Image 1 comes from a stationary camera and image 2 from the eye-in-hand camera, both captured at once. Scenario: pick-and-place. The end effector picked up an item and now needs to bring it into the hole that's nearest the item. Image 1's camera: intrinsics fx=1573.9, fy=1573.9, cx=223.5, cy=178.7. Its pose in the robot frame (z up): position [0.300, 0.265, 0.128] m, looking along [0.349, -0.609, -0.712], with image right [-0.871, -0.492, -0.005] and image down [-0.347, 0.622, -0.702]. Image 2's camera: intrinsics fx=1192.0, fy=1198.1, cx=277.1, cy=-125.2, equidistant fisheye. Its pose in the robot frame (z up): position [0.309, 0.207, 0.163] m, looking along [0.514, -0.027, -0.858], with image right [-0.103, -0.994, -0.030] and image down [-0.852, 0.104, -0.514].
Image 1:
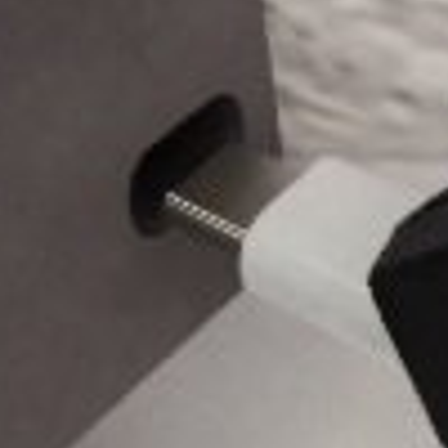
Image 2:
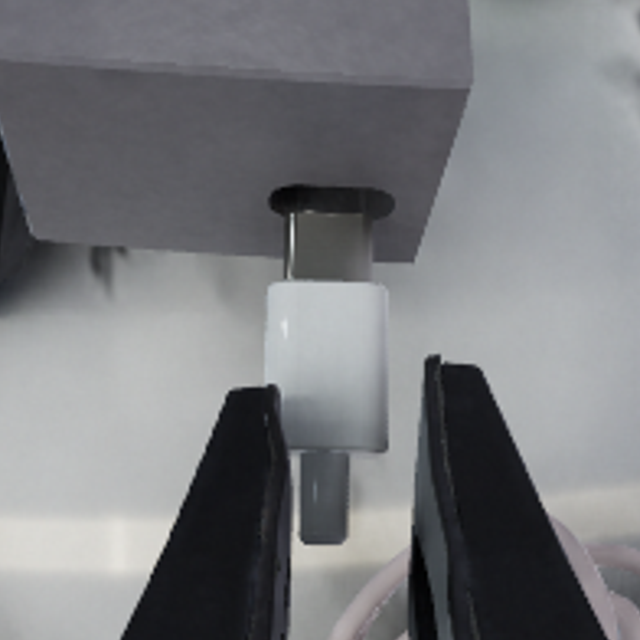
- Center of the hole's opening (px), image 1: (189, 165)
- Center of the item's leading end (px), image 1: (200, 180)
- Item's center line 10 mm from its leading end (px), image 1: (325, 238)
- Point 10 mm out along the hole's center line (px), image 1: (311, 209)
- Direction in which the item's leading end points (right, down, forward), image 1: [-0.79, -0.36, 0.49]
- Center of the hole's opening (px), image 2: (331, 203)
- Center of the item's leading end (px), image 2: (328, 216)
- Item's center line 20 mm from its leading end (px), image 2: (325, 427)
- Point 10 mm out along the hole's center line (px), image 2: (329, 302)
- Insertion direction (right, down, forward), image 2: [0.04, -0.73, 0.68]
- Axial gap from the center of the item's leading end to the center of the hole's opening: 1 mm
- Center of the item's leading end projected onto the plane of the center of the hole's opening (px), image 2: (329, 207)
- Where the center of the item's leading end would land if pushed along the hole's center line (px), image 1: (189, 176)
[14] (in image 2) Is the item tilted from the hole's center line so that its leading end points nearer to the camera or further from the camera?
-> Nearer
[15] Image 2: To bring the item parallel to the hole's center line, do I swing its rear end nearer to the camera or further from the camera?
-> Nearer
